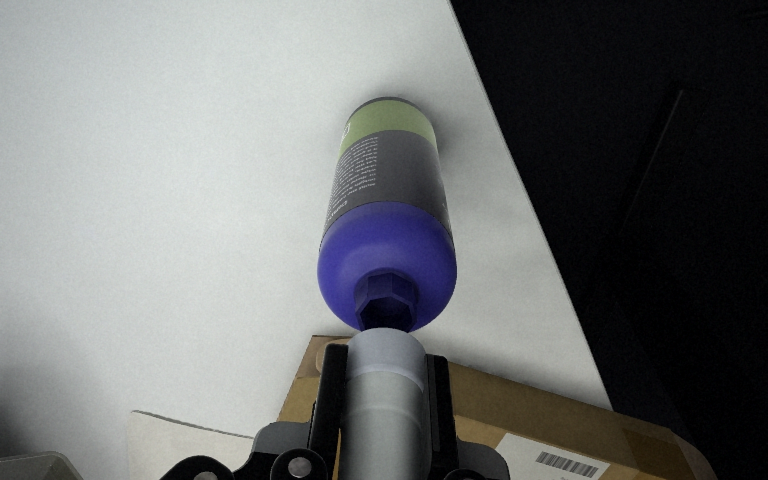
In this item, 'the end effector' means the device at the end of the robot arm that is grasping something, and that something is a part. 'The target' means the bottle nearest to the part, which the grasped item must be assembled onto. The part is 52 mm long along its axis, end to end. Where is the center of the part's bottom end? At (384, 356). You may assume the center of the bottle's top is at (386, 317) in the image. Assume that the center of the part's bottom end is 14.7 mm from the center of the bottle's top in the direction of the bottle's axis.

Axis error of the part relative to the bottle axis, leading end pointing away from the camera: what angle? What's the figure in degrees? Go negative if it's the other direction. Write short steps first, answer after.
If it were straight, the part would be seen about 43° from end-on
It's seen about 48° from end-on
Its back end leans 48 - 43 = 5° further from the camera, so its leading end points nearer to the camera
Final answer: -5
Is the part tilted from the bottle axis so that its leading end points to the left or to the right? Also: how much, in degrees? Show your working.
Leading end at (384, 356)
30 mm back along its center line: (380, 445)
If it were straight, that would be at (383, 438)
The difference has a component of 3.3 px to the left
At about 3.93 px/mm, that's 3.3 / 3.93 = 0.8 mm
Its back end leans asin(0.8 / 30) = 2° that way, so its leading end points to the right
Final answer: 2° right
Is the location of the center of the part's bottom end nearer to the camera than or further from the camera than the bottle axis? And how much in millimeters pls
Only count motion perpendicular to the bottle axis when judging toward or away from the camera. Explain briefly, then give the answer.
Leading end at (384, 356), bottle at (386, 317)
Gap along the axis ≈ 14.7 mm
Pushed straight on, it lands at (385, 325)
Its miss has a component of 7.3 px further from the camera
Scale that way ≈ 2.46 px/mm
Offset = 7.3 / 2.46 = 3.0 mm
Final answer: 3.0 mm further
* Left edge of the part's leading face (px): (342, 355)
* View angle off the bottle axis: 39°
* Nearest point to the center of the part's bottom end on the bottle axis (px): (385, 349)
